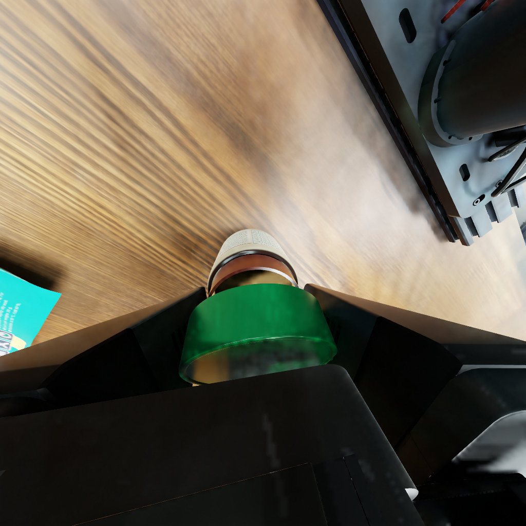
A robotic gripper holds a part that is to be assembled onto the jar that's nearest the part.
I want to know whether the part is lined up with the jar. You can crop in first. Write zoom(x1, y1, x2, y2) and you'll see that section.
zoom(120, 190, 330, 400)
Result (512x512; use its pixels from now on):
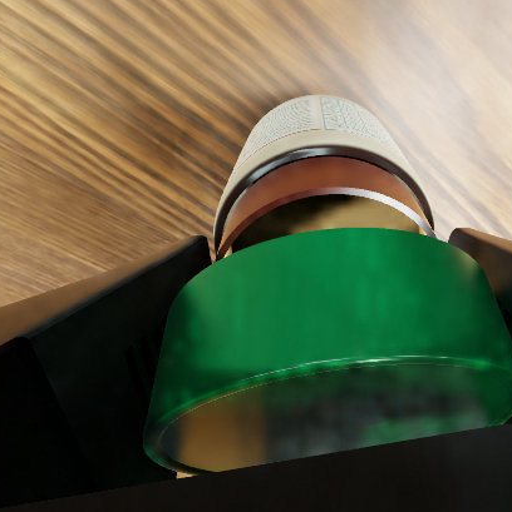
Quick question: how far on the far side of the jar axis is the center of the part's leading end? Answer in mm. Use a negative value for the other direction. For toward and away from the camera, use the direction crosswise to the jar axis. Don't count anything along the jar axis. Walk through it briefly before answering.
Leading end at [335, 326], jar at [332, 292]
Gap along the axis ≈ 13.4 mm
Pushed straight on, it lands at [330, 285]
Its miss has a component of 7.7 px to the near side
Scale that way ≈ 3.13 px/mm
Offset = 7.7 / 3.13 = 2.5 mm
So: -2.5
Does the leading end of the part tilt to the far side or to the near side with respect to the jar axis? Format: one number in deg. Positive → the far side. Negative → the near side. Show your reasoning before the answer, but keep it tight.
If it were straight, the part would be seen about 46° from end-on
It's seen about 64° from end-on
Its tail end leans 64 - 46 = 18° to the far side, so its leading end points to the near side
So: -18
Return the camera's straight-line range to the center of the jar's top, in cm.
10.1 cm
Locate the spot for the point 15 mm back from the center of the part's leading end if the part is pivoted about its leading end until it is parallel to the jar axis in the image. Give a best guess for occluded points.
[341, 389]
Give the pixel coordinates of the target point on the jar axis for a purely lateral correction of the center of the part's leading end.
[336, 334]
